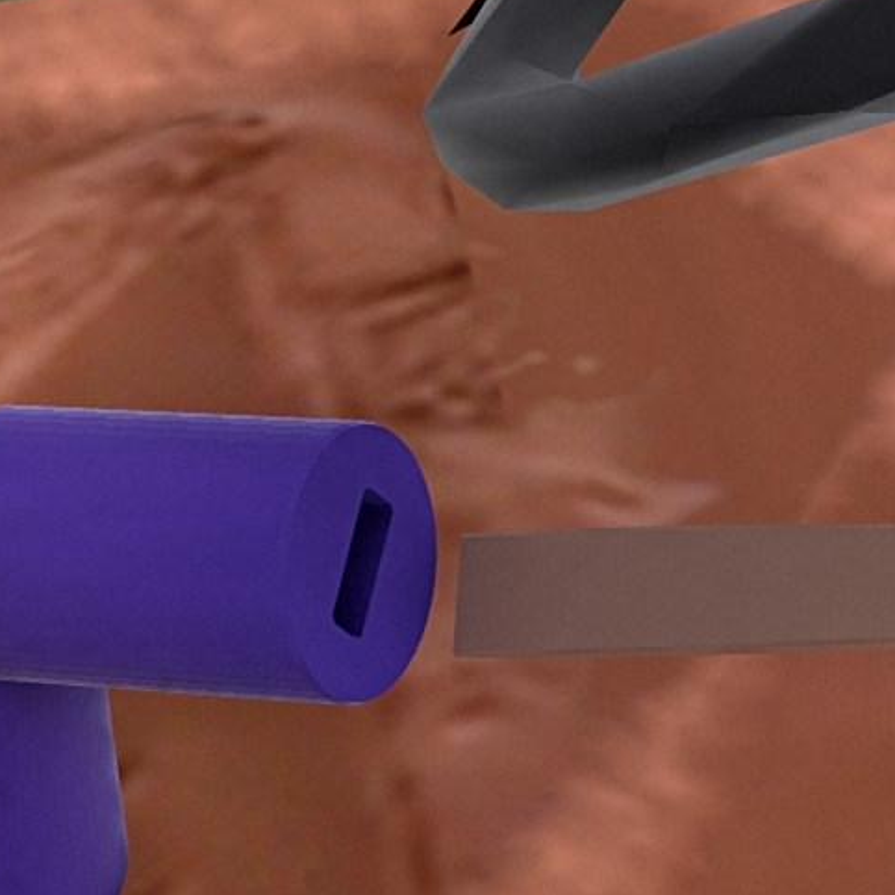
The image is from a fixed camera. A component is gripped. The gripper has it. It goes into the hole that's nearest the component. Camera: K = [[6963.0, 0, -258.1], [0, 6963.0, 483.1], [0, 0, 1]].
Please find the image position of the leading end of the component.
(459, 595)
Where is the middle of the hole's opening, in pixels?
(362, 563)
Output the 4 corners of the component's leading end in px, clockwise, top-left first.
(460, 532), (468, 534), (459, 658), (451, 656)
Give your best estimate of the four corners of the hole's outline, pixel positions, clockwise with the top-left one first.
(365, 484), (394, 506), (359, 642), (330, 620)
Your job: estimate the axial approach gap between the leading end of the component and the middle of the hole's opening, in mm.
2.6 mm
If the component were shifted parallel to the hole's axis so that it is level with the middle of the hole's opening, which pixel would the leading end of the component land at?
(424, 593)
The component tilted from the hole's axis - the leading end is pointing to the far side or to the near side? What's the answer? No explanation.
far side
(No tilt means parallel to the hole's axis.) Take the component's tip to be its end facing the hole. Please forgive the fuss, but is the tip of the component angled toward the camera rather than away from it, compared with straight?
No
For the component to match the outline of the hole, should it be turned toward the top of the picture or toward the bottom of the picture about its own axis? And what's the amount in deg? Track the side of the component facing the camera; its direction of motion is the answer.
up, 13°
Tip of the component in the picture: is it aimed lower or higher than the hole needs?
lower
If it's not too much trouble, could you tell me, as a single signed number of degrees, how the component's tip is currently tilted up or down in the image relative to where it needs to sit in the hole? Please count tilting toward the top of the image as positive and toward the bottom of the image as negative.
-4°
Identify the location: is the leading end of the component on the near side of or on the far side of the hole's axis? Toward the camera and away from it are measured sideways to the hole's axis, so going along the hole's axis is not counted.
far side
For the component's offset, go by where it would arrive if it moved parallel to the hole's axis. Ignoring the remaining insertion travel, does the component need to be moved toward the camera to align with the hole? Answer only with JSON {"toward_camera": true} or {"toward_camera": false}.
{"toward_camera": true}
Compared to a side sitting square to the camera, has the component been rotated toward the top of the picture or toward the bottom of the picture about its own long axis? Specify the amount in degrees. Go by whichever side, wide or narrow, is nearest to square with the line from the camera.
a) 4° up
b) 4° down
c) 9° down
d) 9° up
d
